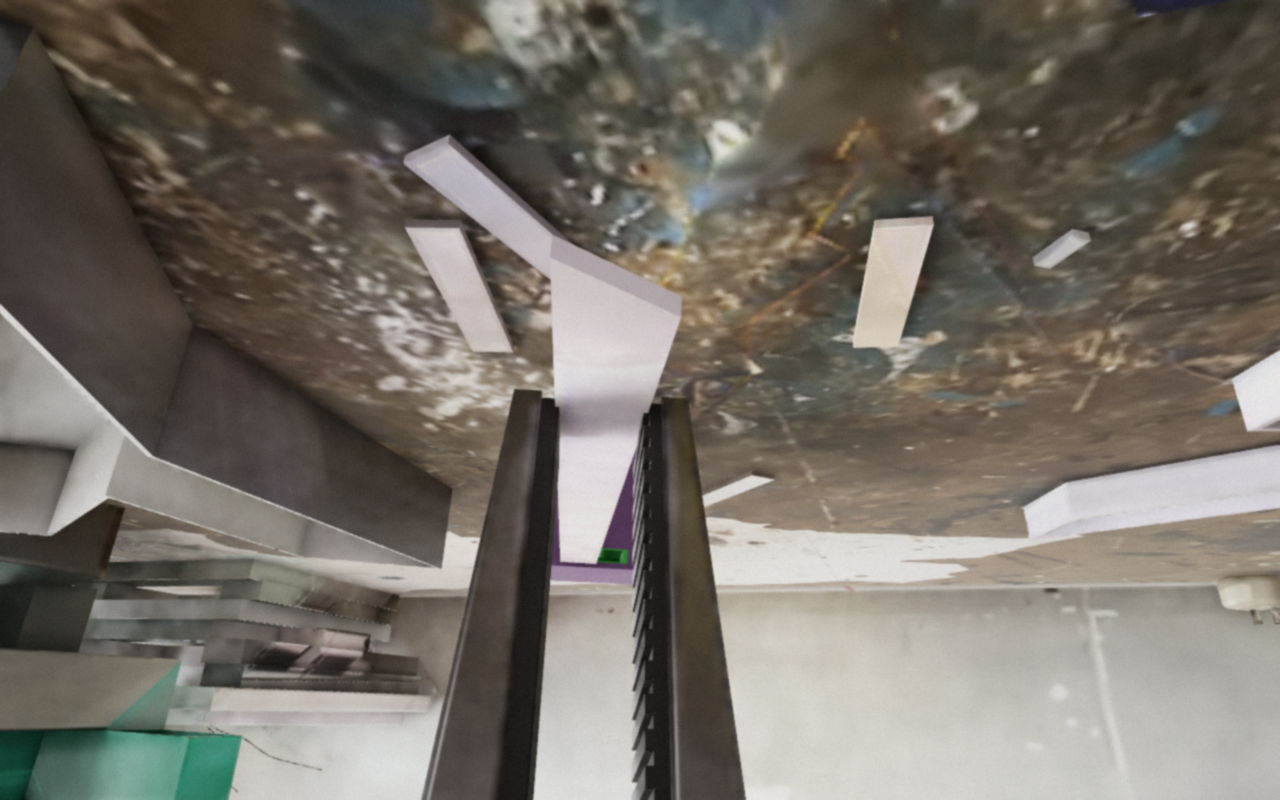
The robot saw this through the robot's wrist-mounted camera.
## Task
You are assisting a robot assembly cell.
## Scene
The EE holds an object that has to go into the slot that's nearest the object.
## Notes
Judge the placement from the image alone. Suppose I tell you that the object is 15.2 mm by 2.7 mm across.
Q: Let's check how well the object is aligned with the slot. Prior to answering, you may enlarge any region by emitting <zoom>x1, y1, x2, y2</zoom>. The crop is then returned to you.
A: <zoom>500, 470, 670, 640</zoom>
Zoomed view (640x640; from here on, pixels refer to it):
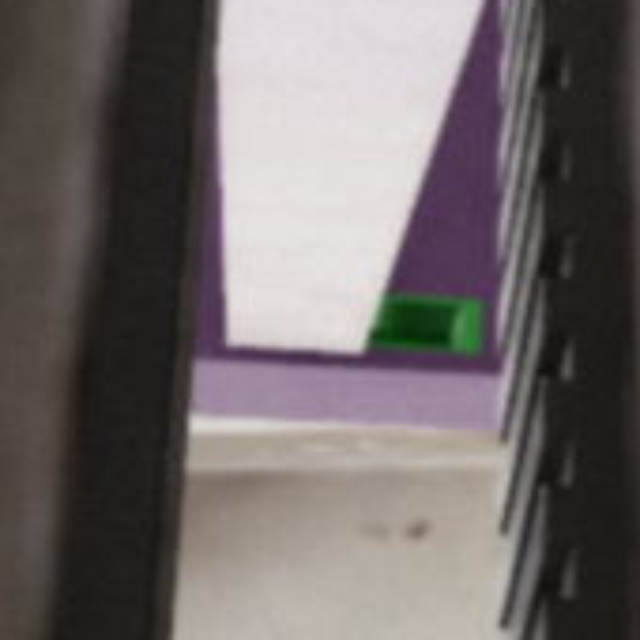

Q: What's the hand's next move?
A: Swing the object's rear end 2.8° up in the image, pivoting on its leading end. Move the object 10.5 mm right and 2.8 mm up in the image. Then push it straight in.

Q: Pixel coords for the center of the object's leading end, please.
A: (295, 336)

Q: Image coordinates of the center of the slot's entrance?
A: (386, 321)

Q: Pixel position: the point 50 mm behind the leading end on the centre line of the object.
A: (305, 271)

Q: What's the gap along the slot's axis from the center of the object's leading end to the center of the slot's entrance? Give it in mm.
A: Hard to tell from nearly end-on: about 0 to 12 mm. A look from the side would settle it.

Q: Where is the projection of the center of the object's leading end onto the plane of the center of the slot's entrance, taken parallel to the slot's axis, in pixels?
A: (294, 344)

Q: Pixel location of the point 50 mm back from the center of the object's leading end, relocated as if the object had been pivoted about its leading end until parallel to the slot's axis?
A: (307, 245)
